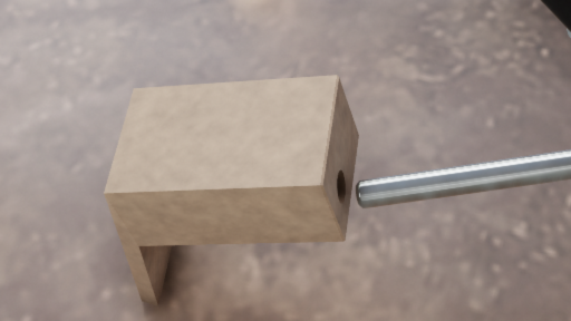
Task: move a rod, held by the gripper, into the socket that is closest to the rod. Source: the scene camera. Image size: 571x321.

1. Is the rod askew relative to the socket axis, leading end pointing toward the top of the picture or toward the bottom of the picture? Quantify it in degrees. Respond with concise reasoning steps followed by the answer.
Leading end at (357, 195)
30 mm back along its center line: (473, 178)
If it were straight, that would be at (474, 191)
The difference has a component of 12.8 px toward the top of the picture
At about 3.97 px/mm, that's 12.8 / 3.97 = 3.2 mm
Its tail end leans asin(3.2 / 30) = 6° that way, so its leading end points toward the bottom of the picture
Answer: 6° down
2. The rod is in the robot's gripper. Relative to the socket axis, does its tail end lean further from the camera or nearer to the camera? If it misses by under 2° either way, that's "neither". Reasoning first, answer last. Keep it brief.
Leading end at (357, 195)
30 mm back along its center line: (473, 178)
If it were straight, that would be at (474, 191)
The difference has a component of 1.3 px further from the camera
At about 0.53 px/mm, that's 1.3 / 0.53 = 2.5 mm
Its tail end leans asin(2.5 / 30) = 5° that way, so its leading end points nearer to the camera
Answer: further
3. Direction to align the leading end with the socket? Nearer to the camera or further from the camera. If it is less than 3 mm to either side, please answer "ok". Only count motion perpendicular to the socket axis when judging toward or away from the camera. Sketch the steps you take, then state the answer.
Leading end at (357, 195), socket at (341, 187)
Gap along the axis ≈ 3.1 mm
Pushed straight in, it lands at (346, 195)
Its miss has a component of 4.4 px further from the camera
Scale that way ≈ 0.94 px/mm
Offset = 4.4 / 0.94 = 4.7 mm
Answer: nearer
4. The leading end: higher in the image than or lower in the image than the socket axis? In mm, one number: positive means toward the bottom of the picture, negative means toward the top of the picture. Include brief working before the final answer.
Leading end at (357, 195), socket at (341, 187)
Gap along the axis ≈ 3.1 mm
Pushed straight in, it lands at (346, 195)
Its miss has a component of 8.7 px toward the bottom of the picture
Scale that way ≈ 3.88 px/mm
Offset = 8.7 / 3.88 = 2.2 mm
Answer: 2.2
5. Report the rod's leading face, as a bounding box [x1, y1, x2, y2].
[354, 181, 360, 209]
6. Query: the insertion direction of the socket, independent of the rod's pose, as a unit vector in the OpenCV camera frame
[-0.96, 0.04, 0.29]
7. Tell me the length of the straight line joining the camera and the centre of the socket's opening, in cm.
29.3 cm
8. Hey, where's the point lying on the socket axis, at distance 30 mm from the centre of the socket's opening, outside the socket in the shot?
(458, 182)
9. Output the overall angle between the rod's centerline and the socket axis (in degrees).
8
